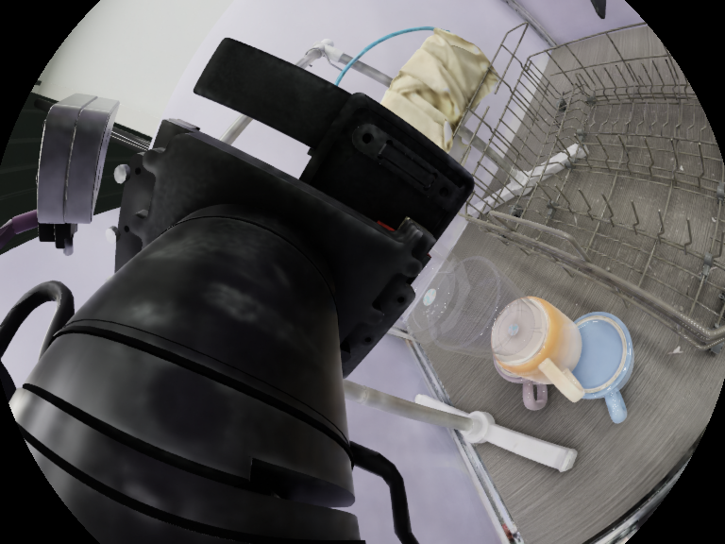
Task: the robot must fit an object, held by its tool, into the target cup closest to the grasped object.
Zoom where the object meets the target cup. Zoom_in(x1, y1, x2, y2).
zoom_in(390, 220, 610, 440)
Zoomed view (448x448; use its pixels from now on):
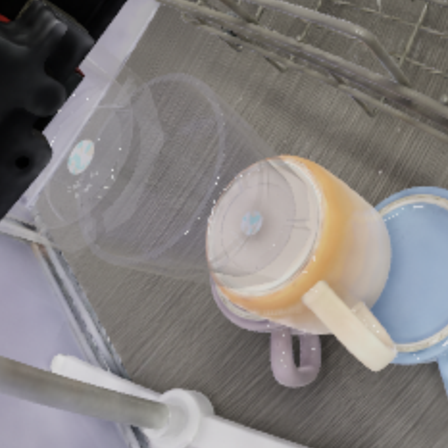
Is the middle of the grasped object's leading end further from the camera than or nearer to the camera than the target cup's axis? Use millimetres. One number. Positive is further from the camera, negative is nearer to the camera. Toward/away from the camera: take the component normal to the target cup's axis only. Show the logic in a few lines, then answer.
Leading end at (92, 163), target cup at (143, 165)
Gap along the axis ≈ 32.6 mm
Pushed straight in, it lands at (152, 193)
Its miss has a component of 20.3 px nearer to the camera
Scale that way ≈ 1.61 px/mm
Offset = 20.3 / 1.61 = 12.6 mm
Final answer: -12.6
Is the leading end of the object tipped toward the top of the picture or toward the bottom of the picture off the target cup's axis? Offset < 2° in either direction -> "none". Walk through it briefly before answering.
Leading end at (92, 163)
10 mm back along its center line: (72, 151)
If it were straight, that would be at (71, 152)
The difference has a component of 1.4 px toward the top of the picture
At about 2.89 px/mm, that's 1.4 / 2.89 = 0.5 mm
Its tail end leans asin(0.5 / 10) = 3° that way, so its leading end points toward the bottom of the picture
Final answer: down
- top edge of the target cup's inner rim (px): (183, 81)
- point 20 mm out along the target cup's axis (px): (109, 147)
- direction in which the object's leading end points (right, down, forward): [0.83, 0.45, 0.32]
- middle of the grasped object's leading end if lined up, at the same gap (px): (85, 135)
